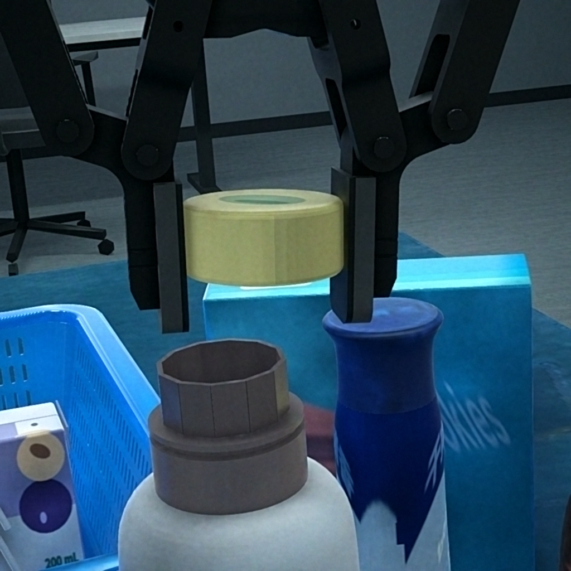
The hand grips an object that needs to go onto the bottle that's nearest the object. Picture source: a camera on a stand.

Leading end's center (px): (263, 270)
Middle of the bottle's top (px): (220, 360)
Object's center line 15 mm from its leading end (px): (262, 211)
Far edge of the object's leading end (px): (260, 255)
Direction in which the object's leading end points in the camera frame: [0.02, 0.98, 0.22]
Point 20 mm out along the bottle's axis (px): (213, 288)
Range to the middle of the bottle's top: 30.6 cm
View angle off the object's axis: 78.0°
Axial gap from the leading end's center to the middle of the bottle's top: 25.9 mm
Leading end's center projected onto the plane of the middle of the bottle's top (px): (270, 367)

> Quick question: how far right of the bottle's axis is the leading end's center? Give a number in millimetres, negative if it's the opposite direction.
12.9

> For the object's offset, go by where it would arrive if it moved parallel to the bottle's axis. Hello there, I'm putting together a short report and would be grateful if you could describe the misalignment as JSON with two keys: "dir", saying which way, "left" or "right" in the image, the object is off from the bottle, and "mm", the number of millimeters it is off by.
{"dir": "right", "mm": 12.9}

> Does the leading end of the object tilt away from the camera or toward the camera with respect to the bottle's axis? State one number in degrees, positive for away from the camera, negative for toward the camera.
-4.1

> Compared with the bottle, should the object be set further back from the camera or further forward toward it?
Further back

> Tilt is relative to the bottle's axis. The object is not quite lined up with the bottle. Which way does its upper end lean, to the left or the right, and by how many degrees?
To the right, 3.3°

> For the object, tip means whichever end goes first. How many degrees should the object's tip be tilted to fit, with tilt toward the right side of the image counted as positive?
3.3°
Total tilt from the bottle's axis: 5.3°
